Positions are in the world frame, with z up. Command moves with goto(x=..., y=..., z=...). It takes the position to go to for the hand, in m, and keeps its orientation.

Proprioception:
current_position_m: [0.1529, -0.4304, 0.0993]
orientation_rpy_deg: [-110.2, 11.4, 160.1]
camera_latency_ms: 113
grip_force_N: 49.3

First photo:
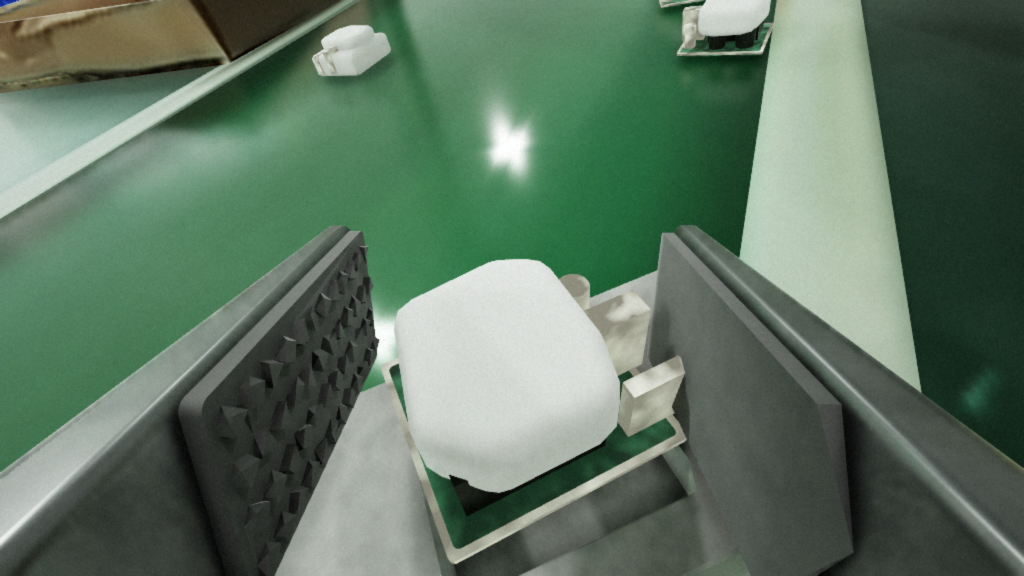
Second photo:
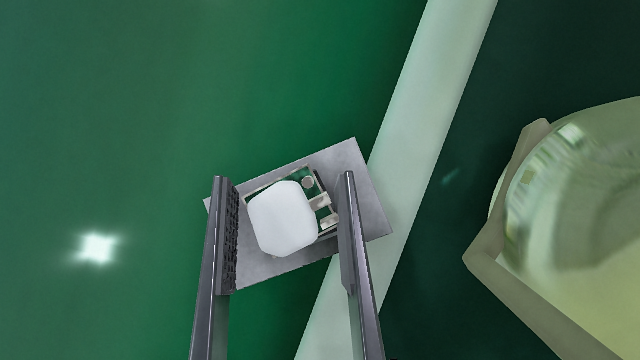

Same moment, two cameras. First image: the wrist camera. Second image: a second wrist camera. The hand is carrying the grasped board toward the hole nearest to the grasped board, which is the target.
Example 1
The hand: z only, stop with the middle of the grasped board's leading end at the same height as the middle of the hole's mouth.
goto(x=0.1529, y=-0.4304, z=0.0907)
